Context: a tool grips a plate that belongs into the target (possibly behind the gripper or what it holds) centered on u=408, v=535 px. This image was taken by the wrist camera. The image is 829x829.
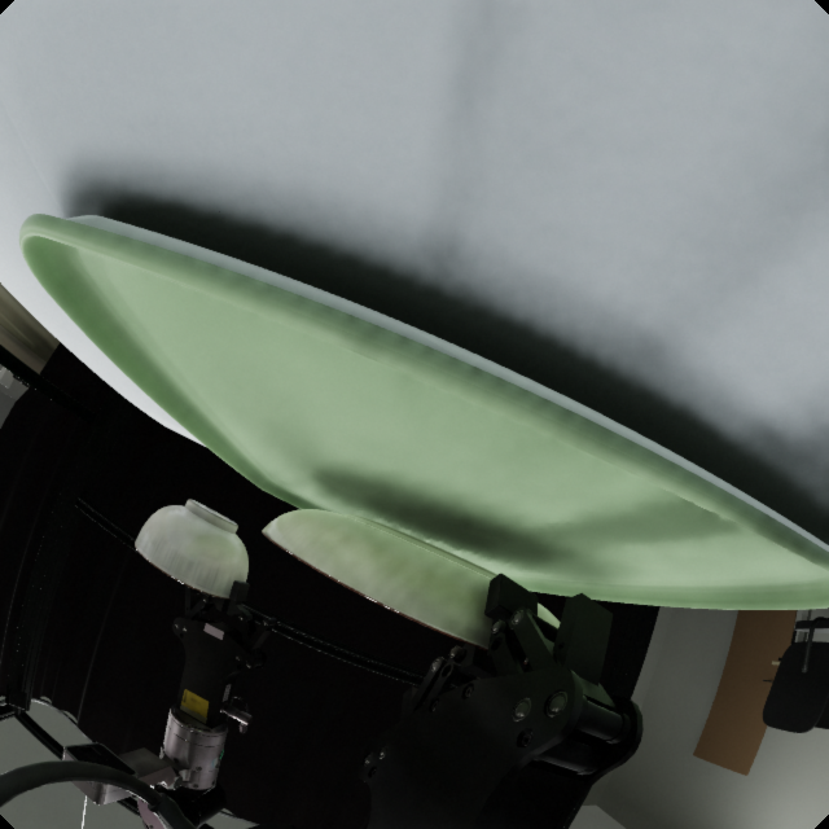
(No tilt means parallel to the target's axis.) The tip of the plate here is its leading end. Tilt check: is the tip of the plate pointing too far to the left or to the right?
right
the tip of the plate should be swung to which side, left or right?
left
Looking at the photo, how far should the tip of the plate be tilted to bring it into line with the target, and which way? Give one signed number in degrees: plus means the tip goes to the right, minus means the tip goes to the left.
-4°
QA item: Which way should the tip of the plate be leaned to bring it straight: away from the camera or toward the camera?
The tip should be leaned 2° toward the camera.
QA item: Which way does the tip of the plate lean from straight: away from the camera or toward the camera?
The tip leans 2° away from the camera.
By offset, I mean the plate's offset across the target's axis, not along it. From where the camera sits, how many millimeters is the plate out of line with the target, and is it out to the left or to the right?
19.3 mm, to the right
